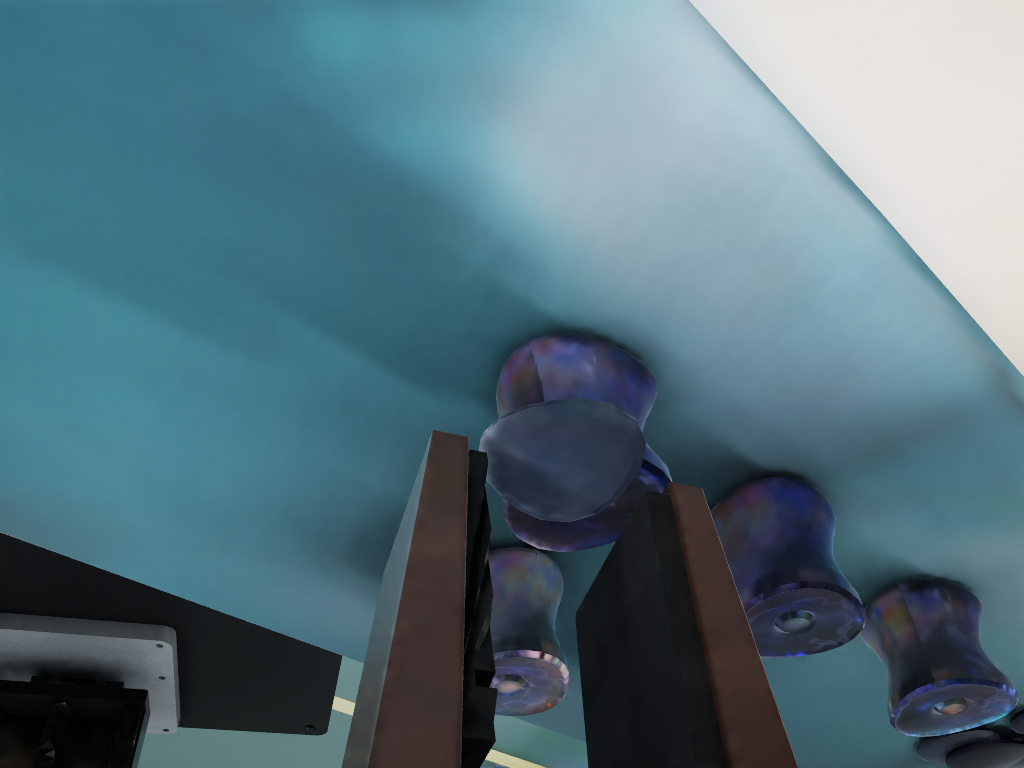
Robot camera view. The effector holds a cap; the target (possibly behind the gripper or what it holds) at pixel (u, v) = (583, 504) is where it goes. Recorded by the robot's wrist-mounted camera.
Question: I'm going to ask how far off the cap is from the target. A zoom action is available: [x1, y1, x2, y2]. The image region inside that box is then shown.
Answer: [410, 190, 830, 610]
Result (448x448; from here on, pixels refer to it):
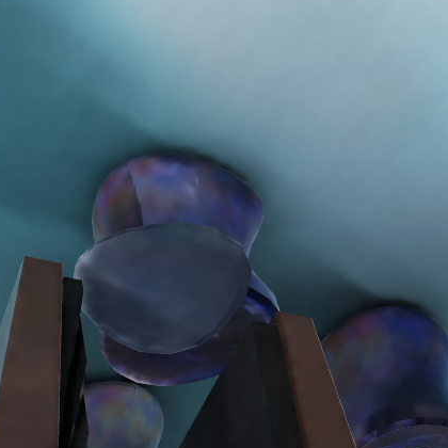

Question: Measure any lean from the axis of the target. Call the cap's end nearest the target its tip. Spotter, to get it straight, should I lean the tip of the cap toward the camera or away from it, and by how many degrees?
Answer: Toward the camera, 6.9°

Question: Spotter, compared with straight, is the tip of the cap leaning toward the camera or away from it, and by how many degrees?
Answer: Away from the camera, 6.9°

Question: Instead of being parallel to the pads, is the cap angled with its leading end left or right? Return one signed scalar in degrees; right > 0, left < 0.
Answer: -0.4
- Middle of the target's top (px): [184, 335]
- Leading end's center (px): [161, 284]
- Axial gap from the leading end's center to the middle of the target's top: 2 mm
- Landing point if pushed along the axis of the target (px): [160, 271]

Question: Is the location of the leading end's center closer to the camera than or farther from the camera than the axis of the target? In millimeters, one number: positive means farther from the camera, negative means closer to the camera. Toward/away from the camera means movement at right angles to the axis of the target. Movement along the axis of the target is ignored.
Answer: -13

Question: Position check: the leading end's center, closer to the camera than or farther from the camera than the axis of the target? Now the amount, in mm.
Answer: 13 mm closer
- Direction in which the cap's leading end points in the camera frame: [-0.03, -0.63, 0.78]

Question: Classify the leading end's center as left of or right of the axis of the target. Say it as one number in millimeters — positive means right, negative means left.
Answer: -2

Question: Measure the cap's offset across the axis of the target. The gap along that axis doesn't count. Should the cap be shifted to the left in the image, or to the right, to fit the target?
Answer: It should be shifted to the right.
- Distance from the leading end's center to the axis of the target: 13 mm
